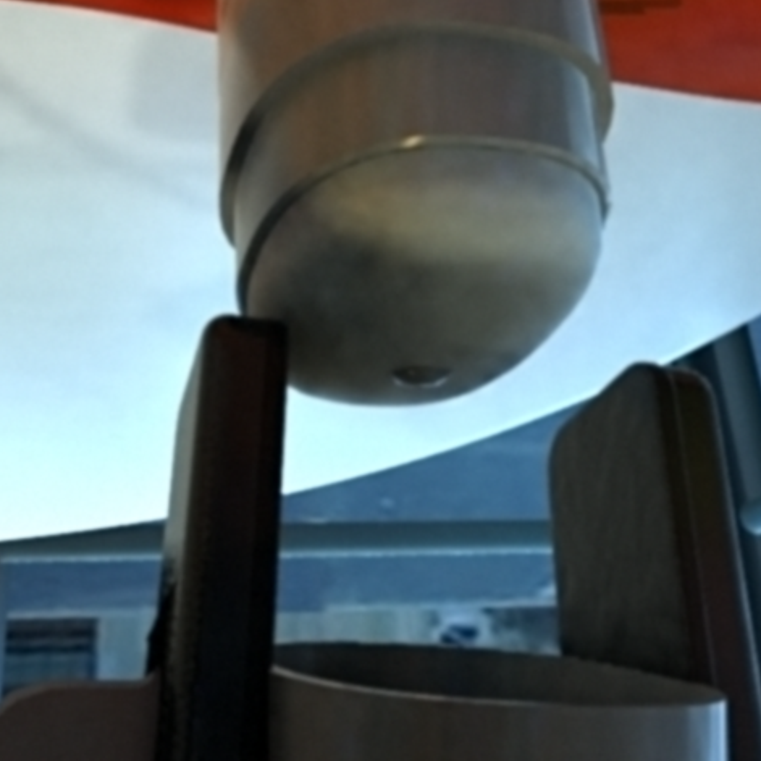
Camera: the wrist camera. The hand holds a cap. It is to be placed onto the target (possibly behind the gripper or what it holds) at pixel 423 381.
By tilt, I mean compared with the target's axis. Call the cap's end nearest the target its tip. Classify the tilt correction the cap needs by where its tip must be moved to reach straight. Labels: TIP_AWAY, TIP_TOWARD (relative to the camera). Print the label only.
TIP_AWAY

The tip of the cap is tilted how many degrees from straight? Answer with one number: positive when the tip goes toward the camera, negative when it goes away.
+10.6°
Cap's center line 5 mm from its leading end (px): (456,737)
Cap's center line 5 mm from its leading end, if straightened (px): (465,738)
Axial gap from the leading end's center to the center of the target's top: 22 mm
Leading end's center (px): (458,666)
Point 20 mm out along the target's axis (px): (447,635)

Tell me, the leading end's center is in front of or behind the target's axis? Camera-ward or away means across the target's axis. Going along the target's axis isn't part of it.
Behind

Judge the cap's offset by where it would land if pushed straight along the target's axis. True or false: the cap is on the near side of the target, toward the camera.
False

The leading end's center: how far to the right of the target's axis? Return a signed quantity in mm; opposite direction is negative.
1

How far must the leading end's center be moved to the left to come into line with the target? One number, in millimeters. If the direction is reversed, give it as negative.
1
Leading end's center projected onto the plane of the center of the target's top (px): (431,387)

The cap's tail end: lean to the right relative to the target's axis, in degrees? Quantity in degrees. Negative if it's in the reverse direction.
-7.7

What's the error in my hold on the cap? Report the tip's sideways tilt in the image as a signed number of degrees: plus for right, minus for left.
7.7°
